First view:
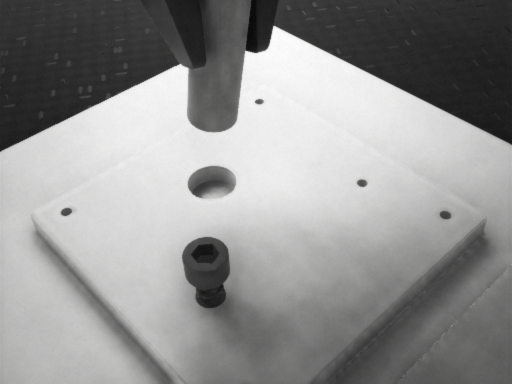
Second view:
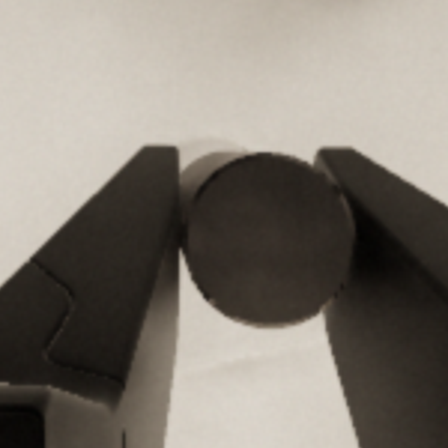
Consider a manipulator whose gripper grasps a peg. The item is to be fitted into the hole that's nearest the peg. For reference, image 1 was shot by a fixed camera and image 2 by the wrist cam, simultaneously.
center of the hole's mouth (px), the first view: (212, 181)
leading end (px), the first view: (212, 115)
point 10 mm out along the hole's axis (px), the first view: (209, 160)
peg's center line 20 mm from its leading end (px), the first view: (215, 65)
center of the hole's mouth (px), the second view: (208, 182)
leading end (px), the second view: (225, 207)
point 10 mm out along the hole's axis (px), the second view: (216, 193)
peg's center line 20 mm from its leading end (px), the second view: (239, 217)
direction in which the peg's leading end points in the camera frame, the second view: [0.01, 0.10, 0.99]
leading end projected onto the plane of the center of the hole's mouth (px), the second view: (200, 169)
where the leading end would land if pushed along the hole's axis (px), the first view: (218, 183)
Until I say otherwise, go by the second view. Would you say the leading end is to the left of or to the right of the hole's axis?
left
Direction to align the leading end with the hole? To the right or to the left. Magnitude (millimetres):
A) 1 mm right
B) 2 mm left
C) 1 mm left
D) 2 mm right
D
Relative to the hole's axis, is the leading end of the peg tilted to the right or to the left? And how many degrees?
4 degrees right
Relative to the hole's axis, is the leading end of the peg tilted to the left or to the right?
right
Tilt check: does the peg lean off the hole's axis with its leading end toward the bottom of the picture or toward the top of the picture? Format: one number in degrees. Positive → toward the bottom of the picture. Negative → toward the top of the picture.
9
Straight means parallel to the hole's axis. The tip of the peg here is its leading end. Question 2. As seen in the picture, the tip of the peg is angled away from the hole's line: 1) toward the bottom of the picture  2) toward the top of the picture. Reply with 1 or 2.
1
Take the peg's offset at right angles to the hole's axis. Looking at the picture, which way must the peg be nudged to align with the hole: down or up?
Down
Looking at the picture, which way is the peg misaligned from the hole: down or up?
Up
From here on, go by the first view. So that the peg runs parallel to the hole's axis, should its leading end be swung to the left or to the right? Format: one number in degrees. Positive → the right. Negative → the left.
7
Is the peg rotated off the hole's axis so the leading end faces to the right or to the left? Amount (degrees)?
7 degrees left
